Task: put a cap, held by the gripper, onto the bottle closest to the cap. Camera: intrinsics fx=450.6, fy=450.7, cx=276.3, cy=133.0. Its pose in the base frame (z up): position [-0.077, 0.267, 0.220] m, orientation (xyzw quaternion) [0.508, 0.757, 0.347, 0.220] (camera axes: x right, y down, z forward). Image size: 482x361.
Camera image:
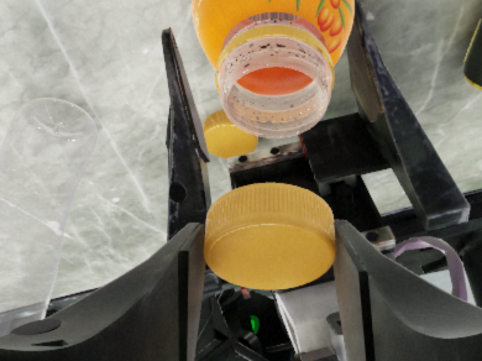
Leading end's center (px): (270, 223)
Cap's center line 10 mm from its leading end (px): (270, 251)
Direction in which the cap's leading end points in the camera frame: [-0.01, -0.69, 0.72]
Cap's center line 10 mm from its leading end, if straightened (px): (270, 252)
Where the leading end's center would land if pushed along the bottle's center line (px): (269, 149)
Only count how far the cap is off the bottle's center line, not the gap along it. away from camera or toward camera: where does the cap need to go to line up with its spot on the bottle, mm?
toward camera, 22.8 mm
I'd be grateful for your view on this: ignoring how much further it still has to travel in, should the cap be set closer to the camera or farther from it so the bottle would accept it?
closer
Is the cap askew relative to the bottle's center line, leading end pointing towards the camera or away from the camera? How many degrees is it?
Away, 5°
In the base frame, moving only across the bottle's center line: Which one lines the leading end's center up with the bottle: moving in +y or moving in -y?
-y
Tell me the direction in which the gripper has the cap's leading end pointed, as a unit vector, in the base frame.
[0.08, 0.04, -1.00]
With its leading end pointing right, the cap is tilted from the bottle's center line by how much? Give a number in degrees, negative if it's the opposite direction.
0
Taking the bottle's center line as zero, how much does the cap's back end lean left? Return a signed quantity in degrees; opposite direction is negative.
0
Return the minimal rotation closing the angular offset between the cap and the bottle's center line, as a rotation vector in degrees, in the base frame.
[-2, 4, 0]
